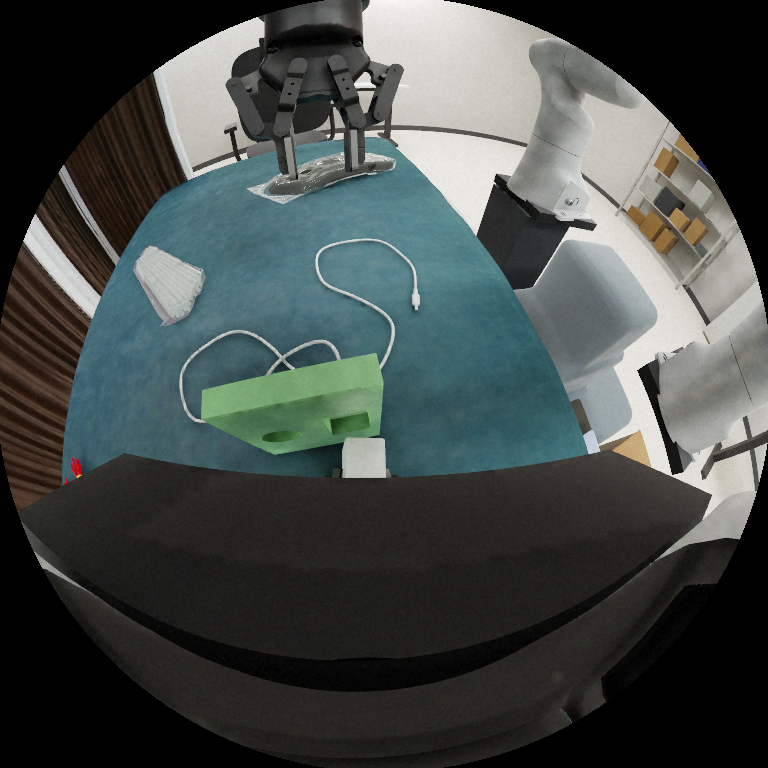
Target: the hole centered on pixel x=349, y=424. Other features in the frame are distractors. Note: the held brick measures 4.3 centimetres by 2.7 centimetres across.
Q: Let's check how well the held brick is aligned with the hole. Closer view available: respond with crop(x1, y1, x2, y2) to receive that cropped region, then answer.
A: crop(290, 400, 390, 500)
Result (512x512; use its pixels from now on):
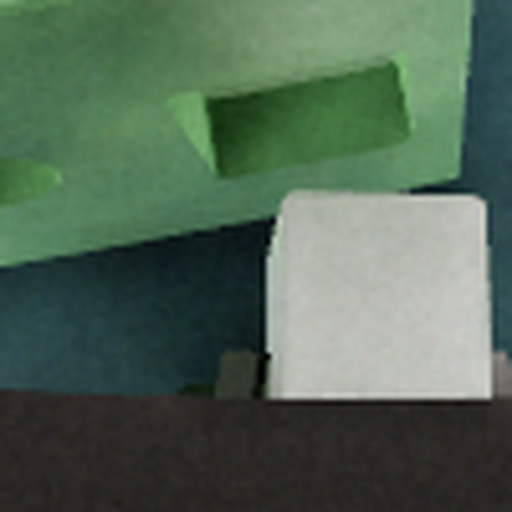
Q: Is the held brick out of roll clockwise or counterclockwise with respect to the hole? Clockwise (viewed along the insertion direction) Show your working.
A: Across its leading end, its midline runs from (274, 221) to (458, 225)
Matched to the hole, that would run from (275, 225) to (460, 222)
So it's rolled about 9° clockwise
Final answer: Clockwise
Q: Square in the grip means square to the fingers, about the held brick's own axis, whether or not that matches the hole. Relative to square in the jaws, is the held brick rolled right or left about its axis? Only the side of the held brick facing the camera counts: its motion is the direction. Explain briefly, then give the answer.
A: Across its leading end, its midline runs from (274, 221) to (458, 225)
Square in the fingers, that would run from (274, 223) to (459, 224)
So it's rolled about 5° right
Final answer: Right
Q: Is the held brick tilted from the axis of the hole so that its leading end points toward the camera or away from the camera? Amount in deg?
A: Away, 2°
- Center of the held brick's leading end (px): (367, 224)
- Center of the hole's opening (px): (302, 122)
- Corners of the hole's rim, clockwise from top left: (162, 97), (407, 48), (413, 141), (220, 180)
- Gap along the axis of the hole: 10.2 mm
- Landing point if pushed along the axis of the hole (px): (353, 157)
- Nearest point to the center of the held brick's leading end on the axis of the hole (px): (317, 198)
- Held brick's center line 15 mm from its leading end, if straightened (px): (389, 324)
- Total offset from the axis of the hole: 25.0 mm
